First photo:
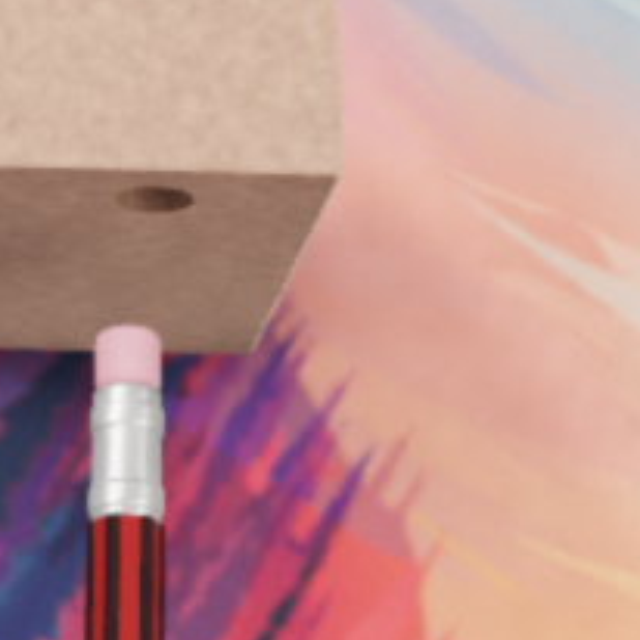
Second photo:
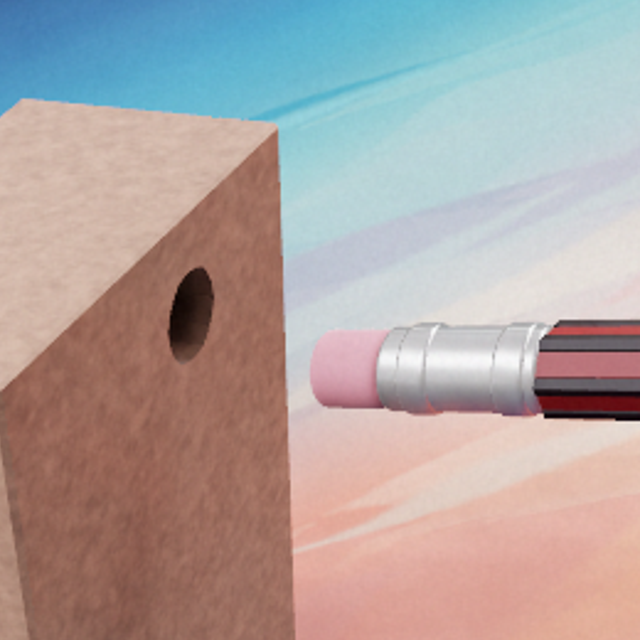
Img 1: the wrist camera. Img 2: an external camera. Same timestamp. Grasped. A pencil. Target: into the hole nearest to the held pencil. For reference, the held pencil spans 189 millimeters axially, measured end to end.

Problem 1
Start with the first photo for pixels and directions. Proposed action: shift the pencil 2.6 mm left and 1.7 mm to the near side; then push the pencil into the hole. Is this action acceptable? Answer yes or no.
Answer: No. That move goes the wrong way. Tilt the pencil's tail end 9.3 deg to the far side, pivoting on its leading end. Move the pencil 2.6 mm right and 1.7 mm to the near side. Then push it straight in.
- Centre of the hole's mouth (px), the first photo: (153, 200)
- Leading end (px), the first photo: (128, 335)
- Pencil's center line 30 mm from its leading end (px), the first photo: (125, 596)
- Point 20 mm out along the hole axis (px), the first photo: (151, 372)
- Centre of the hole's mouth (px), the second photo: (191, 315)
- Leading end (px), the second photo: (323, 368)
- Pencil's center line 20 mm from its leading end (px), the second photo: (529, 369)
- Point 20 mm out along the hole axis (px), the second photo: (381, 345)
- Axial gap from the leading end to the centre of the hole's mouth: 15.4 mm
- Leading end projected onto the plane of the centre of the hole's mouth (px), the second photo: (180, 345)
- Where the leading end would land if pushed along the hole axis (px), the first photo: (130, 204)
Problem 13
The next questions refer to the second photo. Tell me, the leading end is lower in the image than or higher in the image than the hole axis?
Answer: Lower
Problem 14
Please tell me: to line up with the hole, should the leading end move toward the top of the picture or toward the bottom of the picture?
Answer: Up
